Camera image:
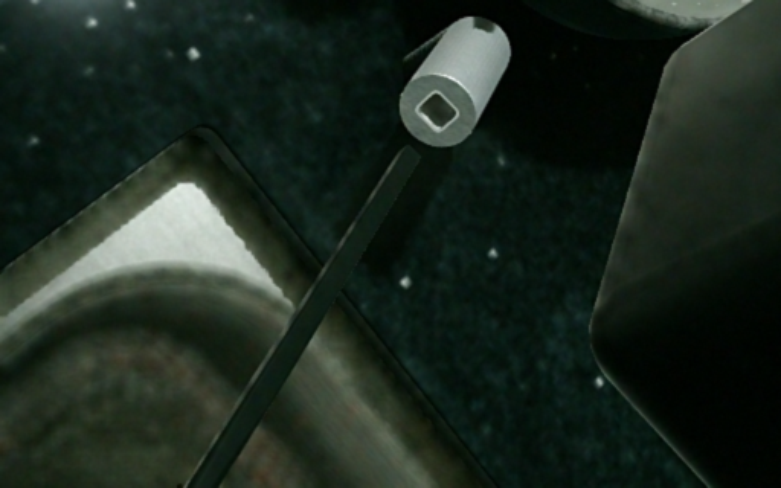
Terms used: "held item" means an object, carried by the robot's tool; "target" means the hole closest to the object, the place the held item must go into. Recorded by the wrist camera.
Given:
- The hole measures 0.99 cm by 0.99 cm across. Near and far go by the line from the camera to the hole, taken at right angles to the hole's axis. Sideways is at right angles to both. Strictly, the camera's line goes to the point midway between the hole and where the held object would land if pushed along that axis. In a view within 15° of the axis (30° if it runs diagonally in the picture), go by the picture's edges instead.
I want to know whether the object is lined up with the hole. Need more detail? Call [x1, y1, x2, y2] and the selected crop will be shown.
[380, 80, 540, 240]
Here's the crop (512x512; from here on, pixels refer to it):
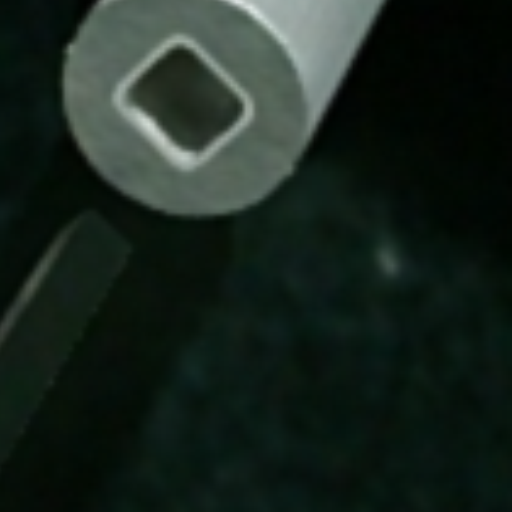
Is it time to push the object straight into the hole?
No. Move the object 4 mm nearer to the camera. Then slide it straight in.
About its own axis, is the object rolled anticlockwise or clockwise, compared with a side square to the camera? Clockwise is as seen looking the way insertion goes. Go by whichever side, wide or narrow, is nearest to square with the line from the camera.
clockwise
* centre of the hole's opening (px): (183, 103)
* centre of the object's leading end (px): (96, 240)
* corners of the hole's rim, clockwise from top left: (115, 98), (180, 37), (252, 109), (185, 167)
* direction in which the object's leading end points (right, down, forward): [0.30, -0.54, 0.79]
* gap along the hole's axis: 23 mm
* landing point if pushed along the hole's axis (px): (165, 131)
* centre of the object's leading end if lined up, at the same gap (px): (114, 211)
